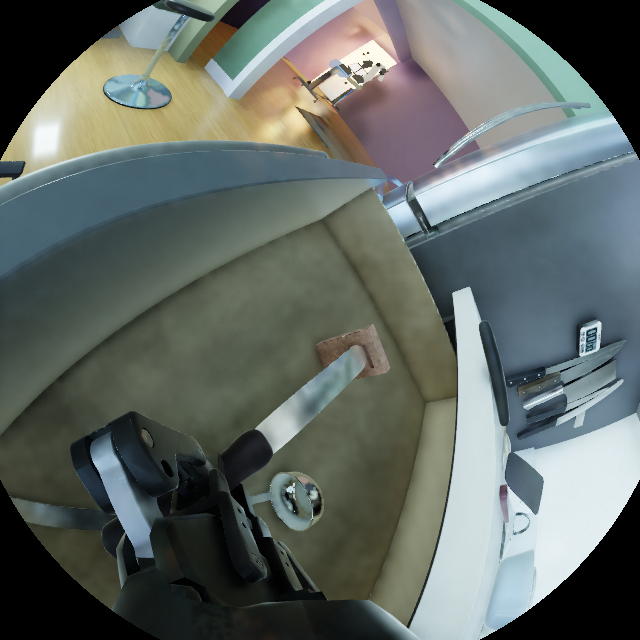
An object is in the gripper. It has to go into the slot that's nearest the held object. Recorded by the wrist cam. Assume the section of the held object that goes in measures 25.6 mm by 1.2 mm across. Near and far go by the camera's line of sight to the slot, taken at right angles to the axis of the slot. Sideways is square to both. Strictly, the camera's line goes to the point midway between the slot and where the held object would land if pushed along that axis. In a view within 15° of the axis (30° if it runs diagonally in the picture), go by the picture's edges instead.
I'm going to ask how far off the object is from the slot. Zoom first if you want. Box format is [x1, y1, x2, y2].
[300, 320, 400, 420]
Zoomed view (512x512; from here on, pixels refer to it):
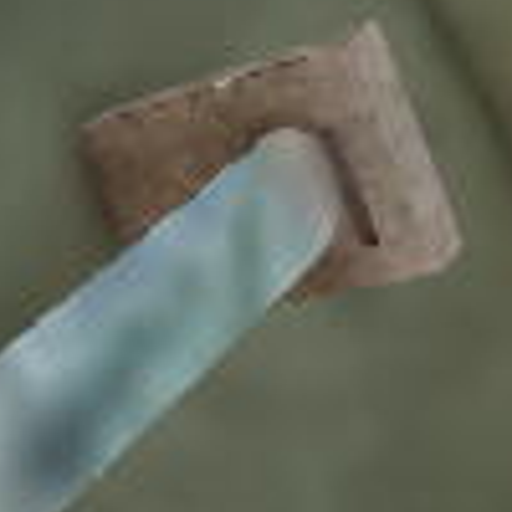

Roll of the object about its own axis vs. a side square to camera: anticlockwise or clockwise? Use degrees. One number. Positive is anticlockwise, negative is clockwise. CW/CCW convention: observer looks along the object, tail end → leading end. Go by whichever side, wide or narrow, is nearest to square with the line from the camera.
-24.2

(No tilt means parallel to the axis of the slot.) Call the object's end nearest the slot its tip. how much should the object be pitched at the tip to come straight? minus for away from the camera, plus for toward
-5.9°

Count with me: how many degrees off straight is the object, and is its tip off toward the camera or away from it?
5.9 degrees, toward the camera.

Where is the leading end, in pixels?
[329, 162]

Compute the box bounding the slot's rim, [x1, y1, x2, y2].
[317, 126, 379, 247]

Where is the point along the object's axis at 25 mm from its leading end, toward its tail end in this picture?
[273, 215]

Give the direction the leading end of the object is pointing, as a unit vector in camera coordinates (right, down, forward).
[0.59, -0.33, 0.74]

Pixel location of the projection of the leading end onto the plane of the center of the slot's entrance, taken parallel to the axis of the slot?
[331, 160]

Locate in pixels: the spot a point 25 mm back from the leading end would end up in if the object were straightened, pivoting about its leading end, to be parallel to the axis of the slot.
[280, 208]
